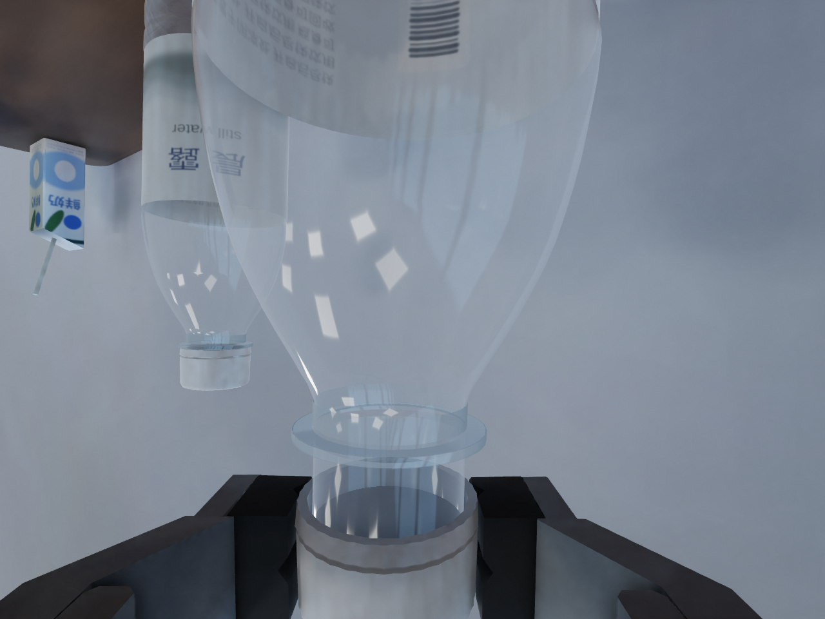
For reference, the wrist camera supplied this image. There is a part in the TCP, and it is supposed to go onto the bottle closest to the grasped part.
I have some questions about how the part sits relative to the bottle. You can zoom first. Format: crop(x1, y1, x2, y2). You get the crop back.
crop(150, 259, 510, 619)
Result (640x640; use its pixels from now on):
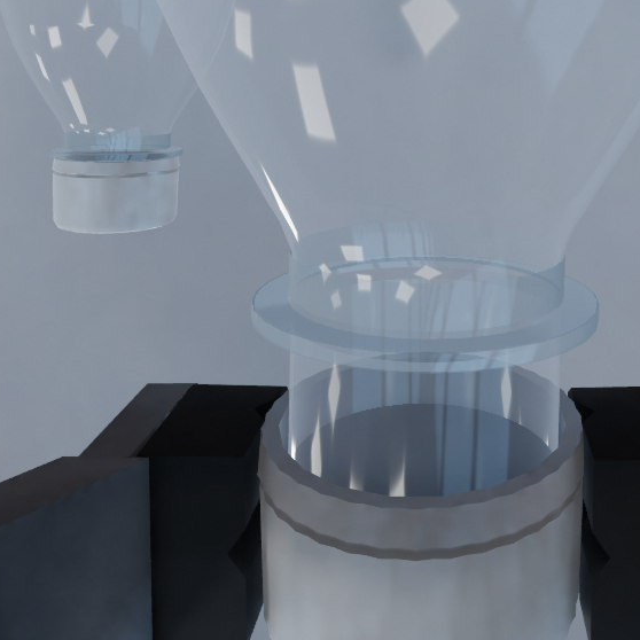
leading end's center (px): [423, 414]
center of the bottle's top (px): [427, 313]
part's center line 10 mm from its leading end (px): [423, 513]
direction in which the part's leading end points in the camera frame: [0.01, -1.00, -0.05]
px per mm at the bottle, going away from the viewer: 3.2
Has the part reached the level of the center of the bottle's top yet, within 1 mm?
no
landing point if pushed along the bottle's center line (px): [426, 313]
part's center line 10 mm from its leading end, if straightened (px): [421, 515]
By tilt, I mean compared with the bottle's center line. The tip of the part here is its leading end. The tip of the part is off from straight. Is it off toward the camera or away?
toward
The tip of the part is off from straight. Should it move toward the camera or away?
away
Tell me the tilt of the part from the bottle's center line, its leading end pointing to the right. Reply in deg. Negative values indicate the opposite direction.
-1
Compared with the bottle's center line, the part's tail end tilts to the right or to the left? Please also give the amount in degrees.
1 degree right
